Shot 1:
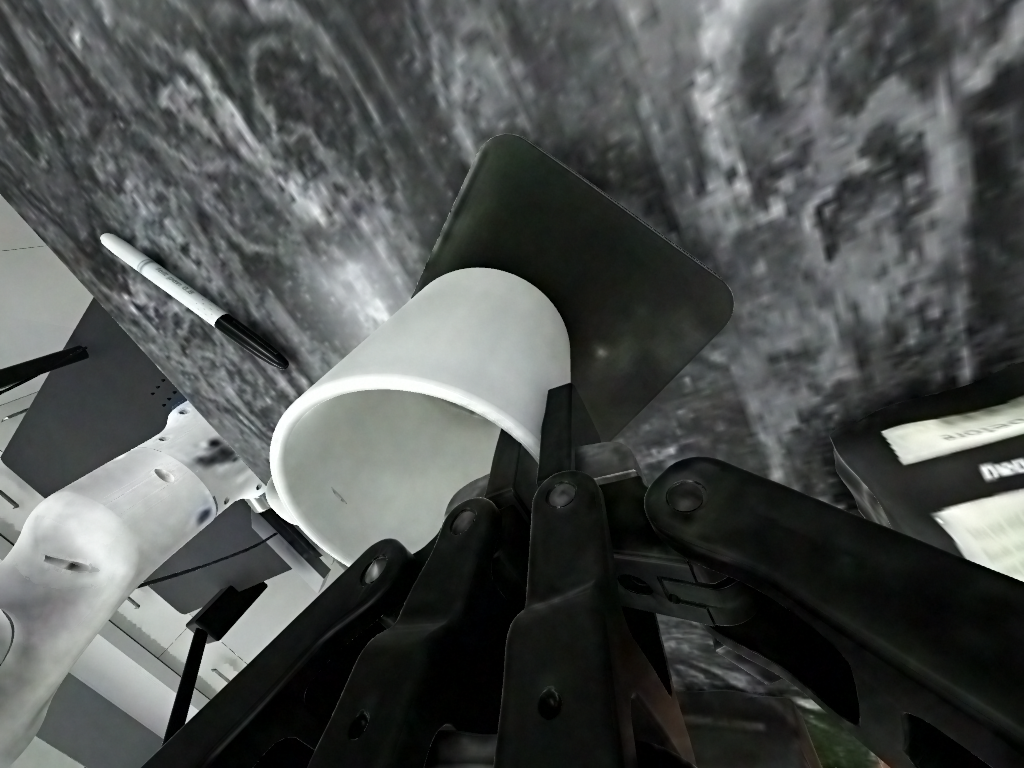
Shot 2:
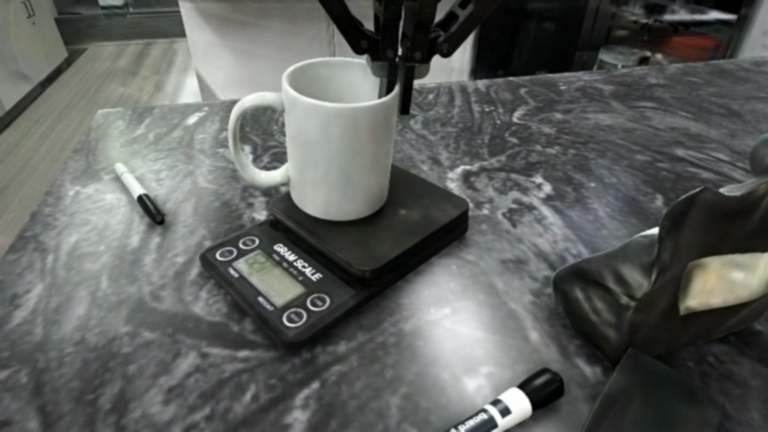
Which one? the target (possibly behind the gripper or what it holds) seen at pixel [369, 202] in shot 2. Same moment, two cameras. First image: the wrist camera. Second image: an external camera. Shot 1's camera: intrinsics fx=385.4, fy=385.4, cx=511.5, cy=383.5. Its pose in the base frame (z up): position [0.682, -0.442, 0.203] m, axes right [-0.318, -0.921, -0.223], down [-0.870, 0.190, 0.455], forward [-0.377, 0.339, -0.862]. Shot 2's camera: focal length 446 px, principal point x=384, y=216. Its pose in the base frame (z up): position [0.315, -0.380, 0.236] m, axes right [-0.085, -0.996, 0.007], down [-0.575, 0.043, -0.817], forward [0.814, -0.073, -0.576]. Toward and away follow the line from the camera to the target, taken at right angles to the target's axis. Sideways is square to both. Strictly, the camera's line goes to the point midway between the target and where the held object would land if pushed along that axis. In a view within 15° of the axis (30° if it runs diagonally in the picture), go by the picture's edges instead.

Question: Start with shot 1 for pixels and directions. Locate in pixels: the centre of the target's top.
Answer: x=540, y=334
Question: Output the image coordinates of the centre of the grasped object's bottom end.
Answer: x=485, y=351
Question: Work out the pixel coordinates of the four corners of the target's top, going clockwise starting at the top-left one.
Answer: x=491, y=115, x=753, y=300, x=572, y=481, x=381, y=360
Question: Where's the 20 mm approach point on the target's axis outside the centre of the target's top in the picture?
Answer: x=532, y=350
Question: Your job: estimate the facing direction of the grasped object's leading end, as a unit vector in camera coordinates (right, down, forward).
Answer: [0.13, -0.51, 0.85]
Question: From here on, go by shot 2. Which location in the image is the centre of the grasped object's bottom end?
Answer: x=339, y=190
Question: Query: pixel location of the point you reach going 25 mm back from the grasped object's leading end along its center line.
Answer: x=340, y=165
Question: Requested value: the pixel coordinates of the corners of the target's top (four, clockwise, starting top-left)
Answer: x=262, y=201, x=372, y=152, x=477, y=203, x=365, y=276
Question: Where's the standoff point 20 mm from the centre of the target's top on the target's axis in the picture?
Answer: x=369, y=181
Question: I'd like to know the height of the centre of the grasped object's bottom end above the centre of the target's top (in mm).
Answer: 11
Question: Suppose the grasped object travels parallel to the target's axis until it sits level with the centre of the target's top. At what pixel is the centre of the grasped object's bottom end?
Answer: x=340, y=202
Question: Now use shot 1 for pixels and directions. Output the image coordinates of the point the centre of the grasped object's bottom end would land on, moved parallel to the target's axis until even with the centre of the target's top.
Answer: x=492, y=342
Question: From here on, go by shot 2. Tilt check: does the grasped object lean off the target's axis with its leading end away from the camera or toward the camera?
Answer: Away
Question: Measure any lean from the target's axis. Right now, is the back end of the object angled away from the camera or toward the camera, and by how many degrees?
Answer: Toward the camera, 5 degrees
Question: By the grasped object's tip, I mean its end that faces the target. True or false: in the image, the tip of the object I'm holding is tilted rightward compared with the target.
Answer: False
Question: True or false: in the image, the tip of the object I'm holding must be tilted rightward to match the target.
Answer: True
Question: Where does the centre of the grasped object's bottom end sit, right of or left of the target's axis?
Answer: Left
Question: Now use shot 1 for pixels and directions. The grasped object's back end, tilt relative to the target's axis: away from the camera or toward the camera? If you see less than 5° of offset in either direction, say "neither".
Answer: neither
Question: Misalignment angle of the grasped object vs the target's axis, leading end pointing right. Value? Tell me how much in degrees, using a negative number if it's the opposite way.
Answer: -6
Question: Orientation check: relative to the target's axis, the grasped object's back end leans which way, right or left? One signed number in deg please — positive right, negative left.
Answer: +6
